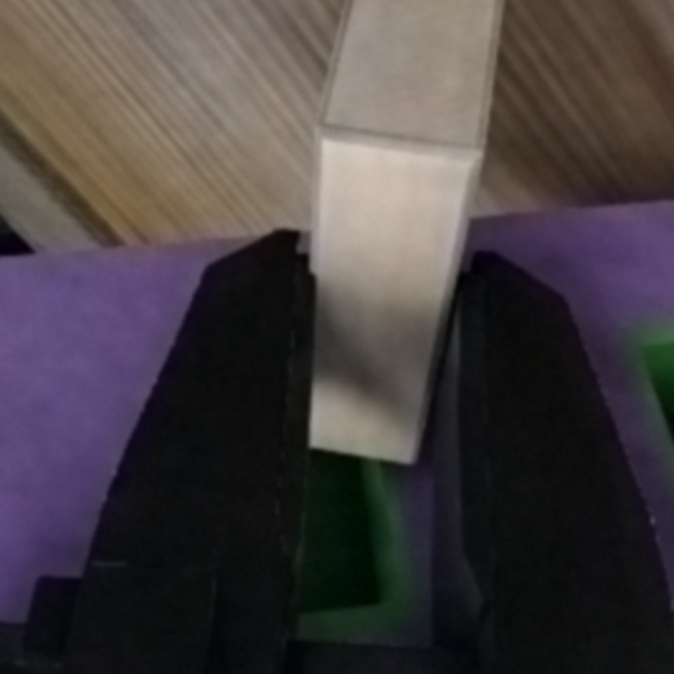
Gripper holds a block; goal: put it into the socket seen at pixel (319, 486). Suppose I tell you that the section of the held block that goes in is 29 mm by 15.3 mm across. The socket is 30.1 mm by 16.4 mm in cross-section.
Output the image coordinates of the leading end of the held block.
(376, 360)

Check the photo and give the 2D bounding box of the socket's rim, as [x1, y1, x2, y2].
[246, 374, 403, 619]

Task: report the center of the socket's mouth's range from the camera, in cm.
14.3 cm

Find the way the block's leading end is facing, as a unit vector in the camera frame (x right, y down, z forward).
[-0.06, 0.68, 0.73]

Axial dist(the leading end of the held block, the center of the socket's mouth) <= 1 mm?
yes

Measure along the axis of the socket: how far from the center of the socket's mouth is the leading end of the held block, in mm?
0.4 mm

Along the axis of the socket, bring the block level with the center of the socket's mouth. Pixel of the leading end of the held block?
(375, 362)

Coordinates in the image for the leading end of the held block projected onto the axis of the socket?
(319, 485)

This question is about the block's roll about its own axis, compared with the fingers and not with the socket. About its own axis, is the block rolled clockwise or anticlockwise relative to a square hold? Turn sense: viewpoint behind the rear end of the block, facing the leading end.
clockwise

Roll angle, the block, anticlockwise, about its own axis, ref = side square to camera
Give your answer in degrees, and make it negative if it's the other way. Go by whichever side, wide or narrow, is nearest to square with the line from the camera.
-2

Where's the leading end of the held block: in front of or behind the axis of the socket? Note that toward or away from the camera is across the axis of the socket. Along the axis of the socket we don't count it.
behind

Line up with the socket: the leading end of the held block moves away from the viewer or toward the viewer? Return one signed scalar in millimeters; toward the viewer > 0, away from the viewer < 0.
18.4

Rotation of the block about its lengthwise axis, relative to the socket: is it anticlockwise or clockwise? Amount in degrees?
clockwise, 17 deg

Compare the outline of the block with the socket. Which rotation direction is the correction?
Counterclockwise

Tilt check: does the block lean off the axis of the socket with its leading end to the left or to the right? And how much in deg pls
0 deg

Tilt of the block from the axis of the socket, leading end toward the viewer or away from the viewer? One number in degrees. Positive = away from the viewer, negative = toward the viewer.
0

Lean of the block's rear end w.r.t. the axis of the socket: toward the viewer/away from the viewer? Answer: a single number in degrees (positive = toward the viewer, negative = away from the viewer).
0
